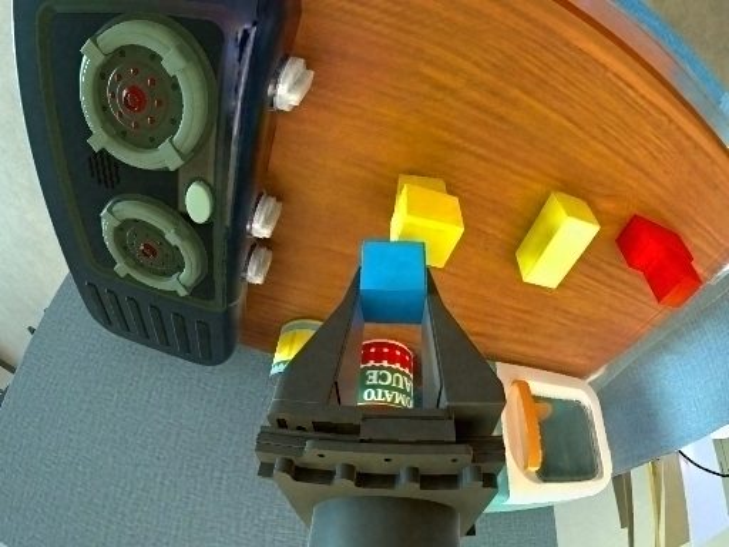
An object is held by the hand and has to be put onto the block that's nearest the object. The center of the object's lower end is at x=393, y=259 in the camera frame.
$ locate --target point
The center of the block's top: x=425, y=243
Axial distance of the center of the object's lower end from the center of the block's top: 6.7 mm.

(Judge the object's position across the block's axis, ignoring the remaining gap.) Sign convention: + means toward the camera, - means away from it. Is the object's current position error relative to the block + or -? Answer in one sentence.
The error is -.
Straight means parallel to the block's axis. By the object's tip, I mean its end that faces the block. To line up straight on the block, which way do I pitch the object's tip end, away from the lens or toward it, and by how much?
Away from the lens, 5.9°
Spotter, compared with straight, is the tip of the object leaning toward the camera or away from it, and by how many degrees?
Toward the camera, 5.9°
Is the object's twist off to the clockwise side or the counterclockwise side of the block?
counterclockwise
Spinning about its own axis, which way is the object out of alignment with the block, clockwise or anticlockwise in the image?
It's out anticlockwise.
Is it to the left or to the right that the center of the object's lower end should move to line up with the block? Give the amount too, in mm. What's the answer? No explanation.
Right, 16.2 mm
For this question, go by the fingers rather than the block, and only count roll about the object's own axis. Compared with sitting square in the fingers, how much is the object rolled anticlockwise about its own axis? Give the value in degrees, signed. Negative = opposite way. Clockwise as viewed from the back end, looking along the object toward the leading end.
-0.9
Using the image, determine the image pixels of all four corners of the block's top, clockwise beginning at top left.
x=405, y=213, x=465, y=229, x=443, y=269, x=388, y=256
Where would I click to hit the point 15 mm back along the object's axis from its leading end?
x=393, y=283
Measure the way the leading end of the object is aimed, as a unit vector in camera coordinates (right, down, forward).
[0.08, -0.79, 0.61]
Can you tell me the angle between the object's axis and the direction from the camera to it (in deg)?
49.7°
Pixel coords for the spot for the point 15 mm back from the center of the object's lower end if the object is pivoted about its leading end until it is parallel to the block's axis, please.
x=392, y=281
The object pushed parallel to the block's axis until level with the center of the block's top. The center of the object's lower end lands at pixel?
x=394, y=250
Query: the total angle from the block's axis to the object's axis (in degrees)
5.9°
